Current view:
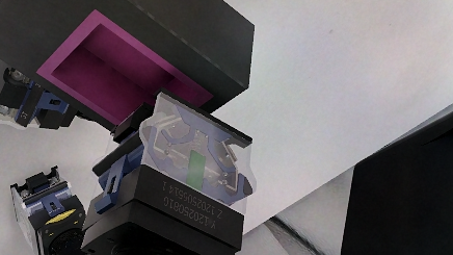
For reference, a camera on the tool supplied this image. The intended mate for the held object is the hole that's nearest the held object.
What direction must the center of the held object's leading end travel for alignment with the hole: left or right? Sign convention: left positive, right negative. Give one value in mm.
21.1
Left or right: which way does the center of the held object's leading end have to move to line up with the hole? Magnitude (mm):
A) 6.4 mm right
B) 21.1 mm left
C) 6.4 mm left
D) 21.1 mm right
B
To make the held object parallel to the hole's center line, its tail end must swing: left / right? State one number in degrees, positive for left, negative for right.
1
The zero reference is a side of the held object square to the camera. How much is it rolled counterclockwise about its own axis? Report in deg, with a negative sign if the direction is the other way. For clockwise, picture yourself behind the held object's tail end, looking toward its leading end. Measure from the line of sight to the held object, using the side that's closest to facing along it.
-28
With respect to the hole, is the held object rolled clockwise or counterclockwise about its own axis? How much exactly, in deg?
4° counterclockwise
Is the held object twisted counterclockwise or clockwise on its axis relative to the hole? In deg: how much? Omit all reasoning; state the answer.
4° counterclockwise
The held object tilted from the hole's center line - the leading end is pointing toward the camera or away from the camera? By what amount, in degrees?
6° toward
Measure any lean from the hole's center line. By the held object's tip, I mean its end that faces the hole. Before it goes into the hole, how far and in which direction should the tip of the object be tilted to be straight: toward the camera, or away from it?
6° away from the camera
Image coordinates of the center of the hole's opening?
[122, 83]
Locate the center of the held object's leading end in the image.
[179, 133]
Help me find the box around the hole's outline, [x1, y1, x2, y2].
[50, 22, 198, 135]
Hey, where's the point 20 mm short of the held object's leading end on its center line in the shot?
[167, 192]
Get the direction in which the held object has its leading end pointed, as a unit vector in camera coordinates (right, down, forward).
[0.20, -0.73, 0.65]
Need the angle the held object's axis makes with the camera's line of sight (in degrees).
55
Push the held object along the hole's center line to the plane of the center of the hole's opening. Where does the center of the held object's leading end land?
[186, 98]
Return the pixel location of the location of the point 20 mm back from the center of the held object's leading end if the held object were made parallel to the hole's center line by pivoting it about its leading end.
[167, 188]
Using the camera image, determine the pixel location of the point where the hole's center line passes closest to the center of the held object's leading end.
[111, 117]
